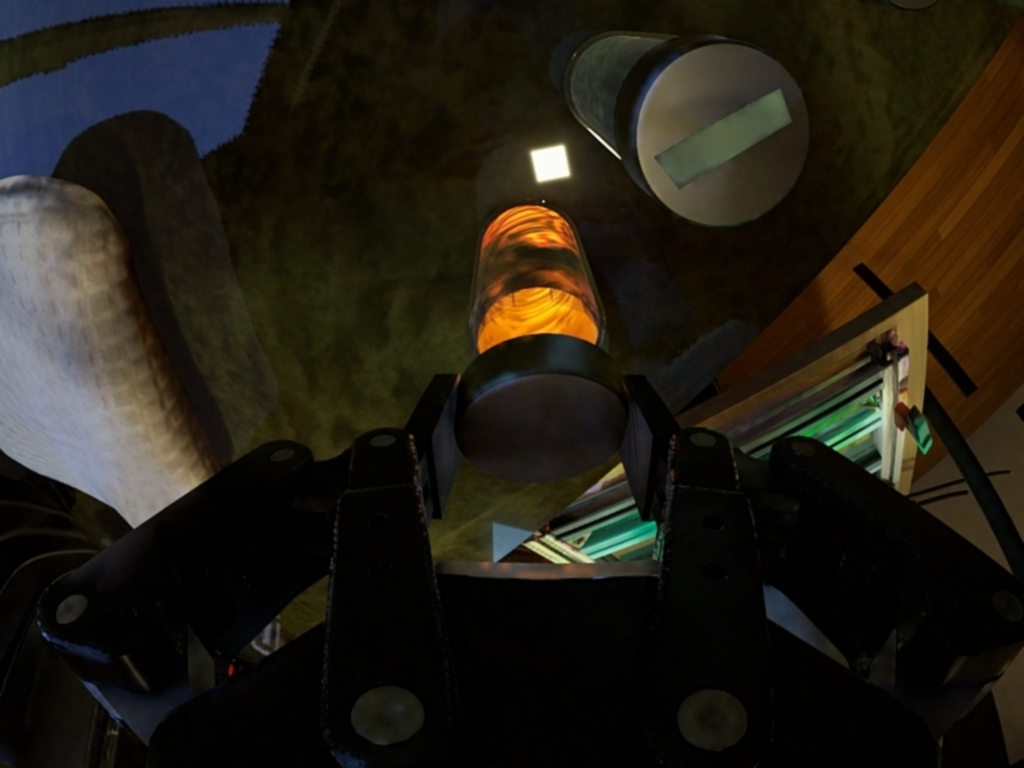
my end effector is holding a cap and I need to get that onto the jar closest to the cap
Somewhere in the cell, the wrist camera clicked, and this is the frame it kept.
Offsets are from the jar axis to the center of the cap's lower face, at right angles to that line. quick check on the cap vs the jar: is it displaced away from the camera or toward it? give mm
away from the camera, 4.6 mm

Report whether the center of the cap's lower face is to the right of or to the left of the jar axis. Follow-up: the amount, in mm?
left, 1.2 mm

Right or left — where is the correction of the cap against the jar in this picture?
Right

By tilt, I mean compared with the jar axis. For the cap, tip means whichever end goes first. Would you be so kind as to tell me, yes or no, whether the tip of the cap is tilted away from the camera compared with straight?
No

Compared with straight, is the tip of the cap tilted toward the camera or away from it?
The tip is tilted 2° toward the camera.

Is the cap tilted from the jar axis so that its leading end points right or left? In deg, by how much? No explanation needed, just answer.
right, 1 deg

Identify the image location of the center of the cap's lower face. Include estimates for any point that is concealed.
(540, 399)

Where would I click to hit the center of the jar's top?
(540, 358)

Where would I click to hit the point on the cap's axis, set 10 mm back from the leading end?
(543, 428)

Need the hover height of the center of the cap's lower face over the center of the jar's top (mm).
11.0 mm

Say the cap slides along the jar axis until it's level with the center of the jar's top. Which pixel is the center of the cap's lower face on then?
(537, 371)

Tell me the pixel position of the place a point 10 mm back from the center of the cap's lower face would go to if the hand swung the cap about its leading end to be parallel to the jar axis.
(544, 427)

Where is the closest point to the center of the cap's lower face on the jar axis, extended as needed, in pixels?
(543, 386)
